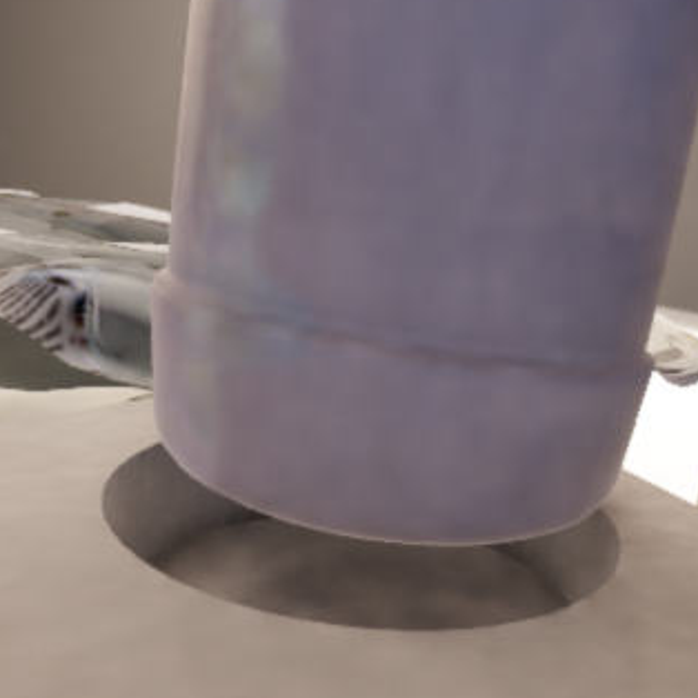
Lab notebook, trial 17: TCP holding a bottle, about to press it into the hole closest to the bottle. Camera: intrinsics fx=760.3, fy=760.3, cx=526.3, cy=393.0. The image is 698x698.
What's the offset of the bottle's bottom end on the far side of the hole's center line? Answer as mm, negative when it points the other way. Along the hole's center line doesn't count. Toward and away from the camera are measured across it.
9

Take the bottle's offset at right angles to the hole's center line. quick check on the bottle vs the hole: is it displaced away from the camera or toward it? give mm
away from the camera, 9 mm

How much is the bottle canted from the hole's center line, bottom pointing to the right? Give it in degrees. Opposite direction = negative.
0
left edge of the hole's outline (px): (121, 463)
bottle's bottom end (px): (394, 459)

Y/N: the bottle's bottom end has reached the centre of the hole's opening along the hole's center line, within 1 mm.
no
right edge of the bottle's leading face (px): (591, 486)
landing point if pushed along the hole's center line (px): (391, 478)
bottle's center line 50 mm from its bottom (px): (443, 150)
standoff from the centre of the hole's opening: 3 mm
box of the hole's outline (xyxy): [101, 420, 620, 629]
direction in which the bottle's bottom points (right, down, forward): [-0.19, 0.96, 0.22]
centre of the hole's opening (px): (380, 496)
